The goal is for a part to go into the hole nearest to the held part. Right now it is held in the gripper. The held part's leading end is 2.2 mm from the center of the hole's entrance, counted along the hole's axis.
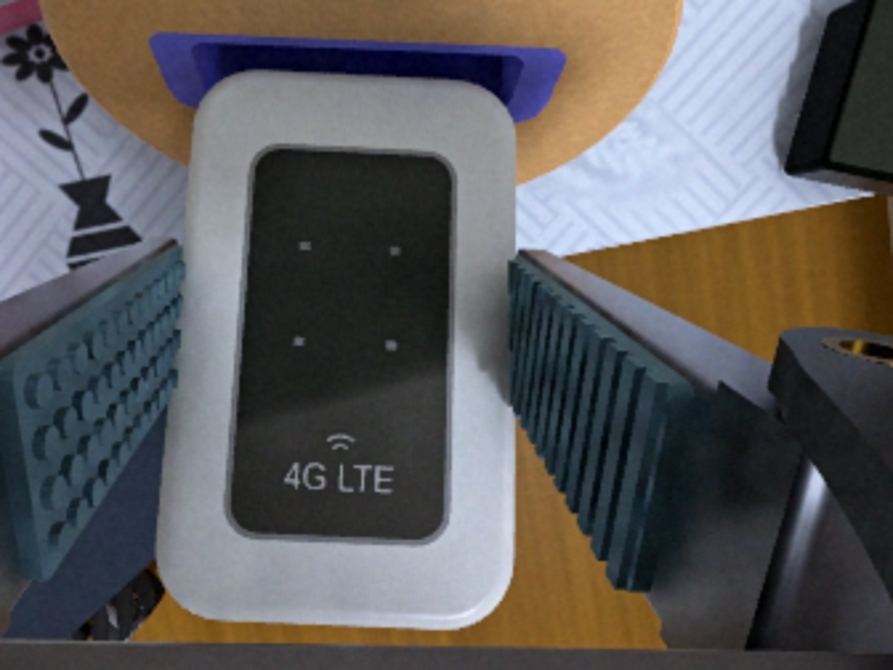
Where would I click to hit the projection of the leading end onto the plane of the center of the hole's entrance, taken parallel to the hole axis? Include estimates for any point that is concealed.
(358, 80)
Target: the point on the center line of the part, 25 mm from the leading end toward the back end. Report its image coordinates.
(351, 219)
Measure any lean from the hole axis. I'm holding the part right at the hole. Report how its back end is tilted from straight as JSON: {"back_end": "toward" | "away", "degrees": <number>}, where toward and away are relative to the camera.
{"back_end": "away", "degrees": 5}
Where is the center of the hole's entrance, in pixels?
(357, 81)
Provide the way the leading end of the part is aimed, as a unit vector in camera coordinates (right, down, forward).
[0.04, -0.99, 0.16]
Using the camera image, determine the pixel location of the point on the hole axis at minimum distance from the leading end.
(356, 91)
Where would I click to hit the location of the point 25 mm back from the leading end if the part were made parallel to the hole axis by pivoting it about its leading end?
(351, 214)
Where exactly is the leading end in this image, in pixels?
(357, 90)
